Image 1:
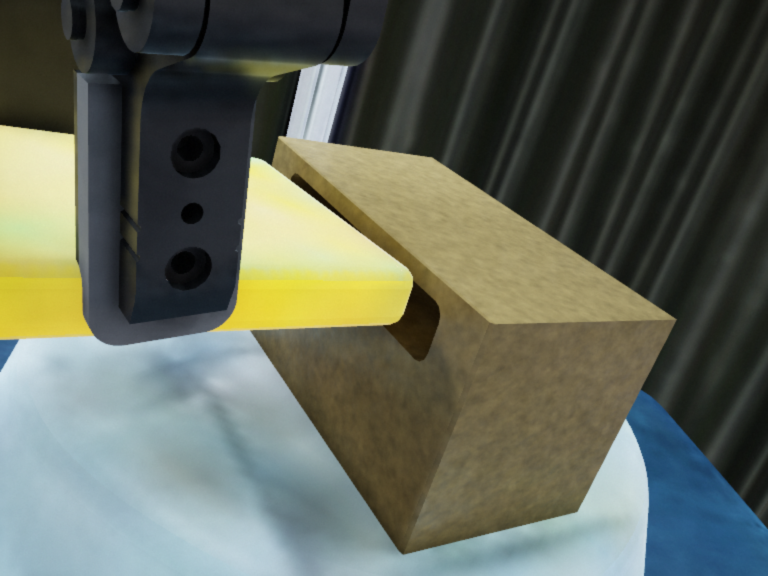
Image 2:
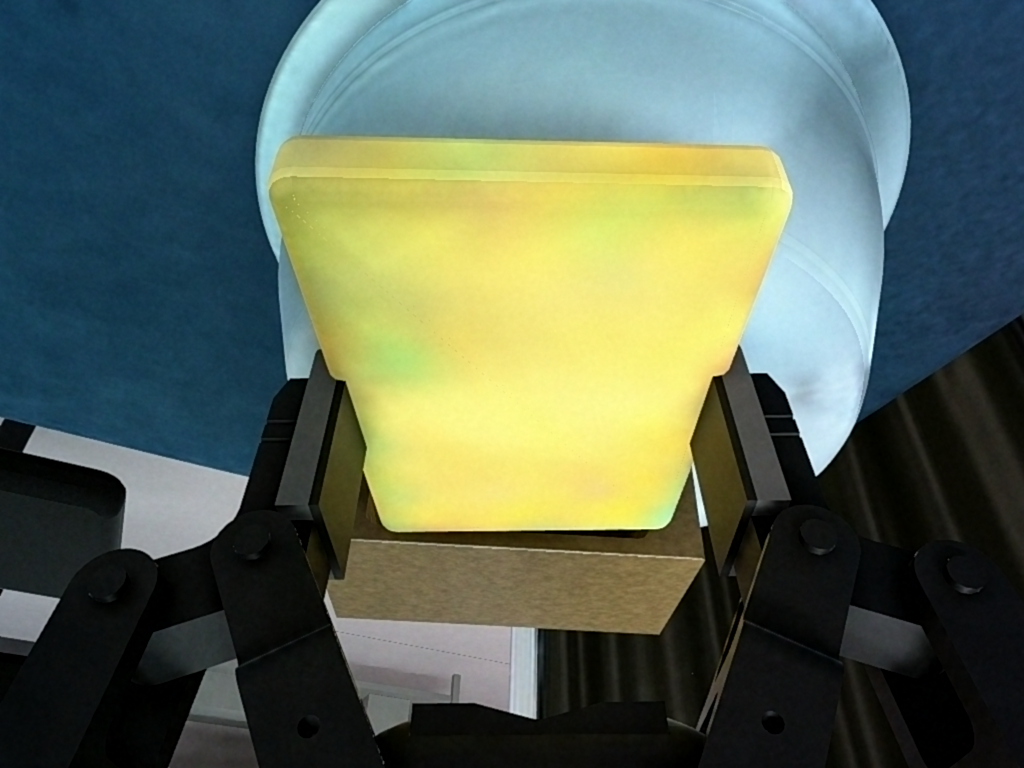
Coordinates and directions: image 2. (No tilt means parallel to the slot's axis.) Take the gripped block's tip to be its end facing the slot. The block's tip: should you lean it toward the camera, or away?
toward
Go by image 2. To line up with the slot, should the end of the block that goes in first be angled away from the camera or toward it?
toward
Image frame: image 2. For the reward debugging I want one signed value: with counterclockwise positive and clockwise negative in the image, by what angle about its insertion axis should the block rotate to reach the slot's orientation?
-2.3°
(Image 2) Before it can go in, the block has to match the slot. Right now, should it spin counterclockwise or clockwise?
clockwise
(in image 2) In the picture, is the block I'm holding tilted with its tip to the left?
No
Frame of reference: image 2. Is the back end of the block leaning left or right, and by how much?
Left, 3.2°
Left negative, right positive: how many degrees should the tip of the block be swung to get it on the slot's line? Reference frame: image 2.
-3.2°
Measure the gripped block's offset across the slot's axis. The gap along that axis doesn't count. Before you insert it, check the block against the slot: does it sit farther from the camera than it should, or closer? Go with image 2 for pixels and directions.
Closer
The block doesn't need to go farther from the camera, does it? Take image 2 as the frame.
Yes, it does.
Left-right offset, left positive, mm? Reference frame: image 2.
-4.2 mm
